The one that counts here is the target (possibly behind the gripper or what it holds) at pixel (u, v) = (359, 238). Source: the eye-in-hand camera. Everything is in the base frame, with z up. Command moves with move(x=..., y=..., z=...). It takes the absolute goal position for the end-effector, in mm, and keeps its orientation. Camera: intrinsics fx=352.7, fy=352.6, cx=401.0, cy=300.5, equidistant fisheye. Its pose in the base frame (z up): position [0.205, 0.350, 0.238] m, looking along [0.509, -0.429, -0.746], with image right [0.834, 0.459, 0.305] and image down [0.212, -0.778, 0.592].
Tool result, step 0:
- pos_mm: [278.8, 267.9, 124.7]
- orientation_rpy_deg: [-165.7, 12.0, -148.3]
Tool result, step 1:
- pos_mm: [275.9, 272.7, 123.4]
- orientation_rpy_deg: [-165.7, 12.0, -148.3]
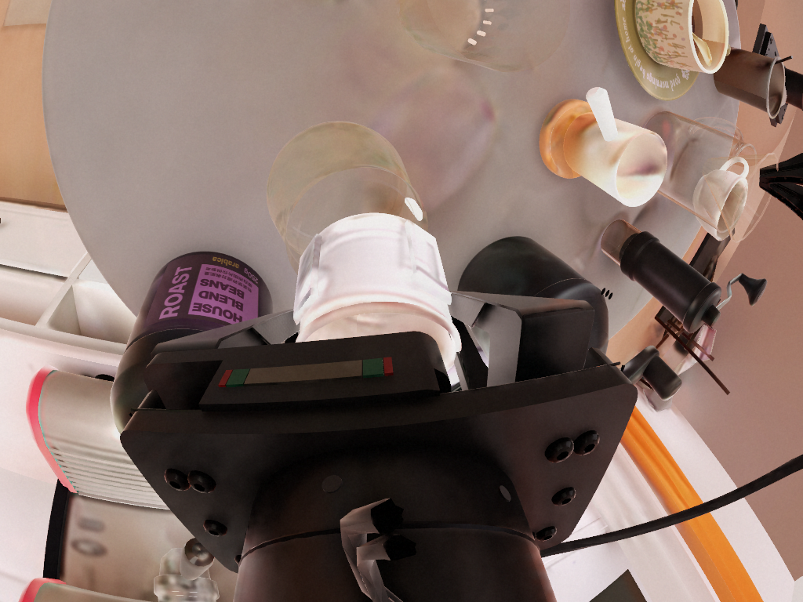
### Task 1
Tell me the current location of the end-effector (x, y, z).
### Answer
[275.9, 272.7, 123.4]
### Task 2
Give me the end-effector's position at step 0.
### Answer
[278.8, 267.9, 124.7]
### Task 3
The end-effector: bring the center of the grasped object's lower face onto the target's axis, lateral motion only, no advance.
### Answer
move(x=268.1, y=279.8, z=123.4)
